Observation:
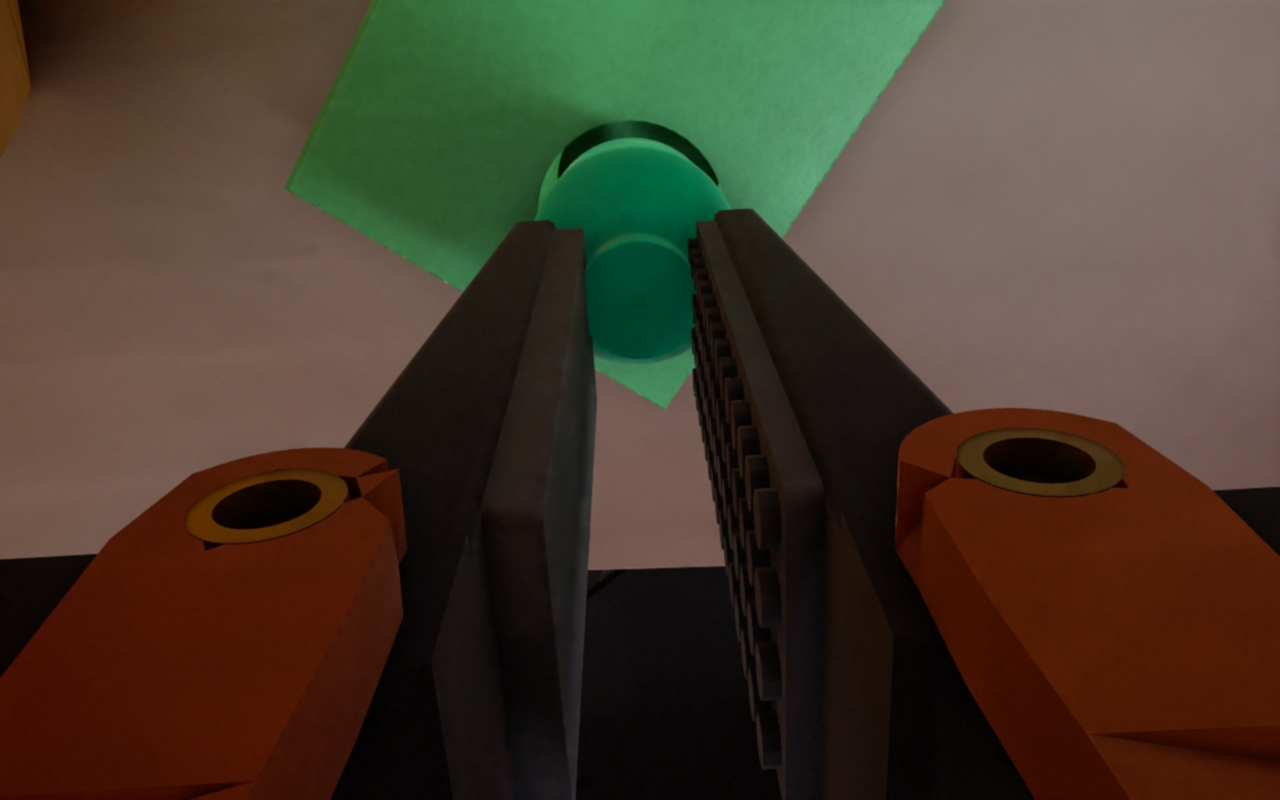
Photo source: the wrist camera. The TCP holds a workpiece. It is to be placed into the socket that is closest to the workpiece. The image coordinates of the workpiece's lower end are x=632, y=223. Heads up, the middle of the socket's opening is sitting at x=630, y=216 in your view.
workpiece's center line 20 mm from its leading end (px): x=635, y=255
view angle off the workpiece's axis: 11°
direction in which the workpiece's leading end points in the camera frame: [-0.03, -0.36, 0.93]
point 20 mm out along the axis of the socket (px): x=623, y=251

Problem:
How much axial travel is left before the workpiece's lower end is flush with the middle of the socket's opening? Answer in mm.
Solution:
Hard to tell from nearly end-on: roughly 0 to 11 mm. A look from the side would help.

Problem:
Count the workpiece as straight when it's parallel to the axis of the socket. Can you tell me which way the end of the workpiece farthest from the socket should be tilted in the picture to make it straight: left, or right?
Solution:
Left

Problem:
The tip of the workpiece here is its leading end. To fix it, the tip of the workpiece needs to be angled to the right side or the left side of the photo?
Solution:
It needs to be angled to the right side.

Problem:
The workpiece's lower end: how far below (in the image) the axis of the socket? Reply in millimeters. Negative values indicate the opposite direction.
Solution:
0.5

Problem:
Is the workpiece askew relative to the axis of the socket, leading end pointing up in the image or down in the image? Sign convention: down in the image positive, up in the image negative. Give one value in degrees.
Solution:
2

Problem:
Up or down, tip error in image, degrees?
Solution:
Down 2°
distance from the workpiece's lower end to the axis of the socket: 0.6 mm
